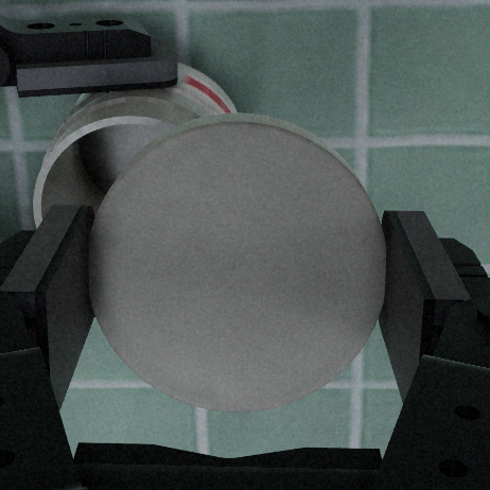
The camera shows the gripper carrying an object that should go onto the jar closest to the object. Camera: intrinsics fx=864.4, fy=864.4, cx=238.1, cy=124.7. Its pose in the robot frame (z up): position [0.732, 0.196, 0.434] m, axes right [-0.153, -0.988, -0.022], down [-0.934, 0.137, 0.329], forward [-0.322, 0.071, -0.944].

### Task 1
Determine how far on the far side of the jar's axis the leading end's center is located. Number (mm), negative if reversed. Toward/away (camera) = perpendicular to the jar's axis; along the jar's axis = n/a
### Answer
-11
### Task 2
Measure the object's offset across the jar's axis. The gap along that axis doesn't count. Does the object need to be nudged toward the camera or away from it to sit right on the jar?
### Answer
Away from it
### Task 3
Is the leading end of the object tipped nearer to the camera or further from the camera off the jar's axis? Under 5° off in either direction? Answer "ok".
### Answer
further
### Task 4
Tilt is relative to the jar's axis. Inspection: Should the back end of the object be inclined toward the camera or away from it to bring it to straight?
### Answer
The back end should be inclined 11° away from the camera.
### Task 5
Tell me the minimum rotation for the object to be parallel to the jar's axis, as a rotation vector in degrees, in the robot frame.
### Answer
[-2, -11, 0]
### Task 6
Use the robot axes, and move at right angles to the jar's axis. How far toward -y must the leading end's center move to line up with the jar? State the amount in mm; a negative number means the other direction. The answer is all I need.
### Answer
-24
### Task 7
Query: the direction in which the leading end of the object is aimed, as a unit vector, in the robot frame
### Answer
[-0.18, 0.04, -0.98]
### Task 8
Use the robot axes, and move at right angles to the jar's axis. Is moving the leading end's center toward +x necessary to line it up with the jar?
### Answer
no
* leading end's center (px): (237, 252)
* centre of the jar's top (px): (134, 212)
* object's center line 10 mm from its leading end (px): (236, 269)
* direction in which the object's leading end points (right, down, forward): [0.01, -0.15, 0.99]
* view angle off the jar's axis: 26°
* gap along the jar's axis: 31 mm
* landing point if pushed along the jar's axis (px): (240, 187)
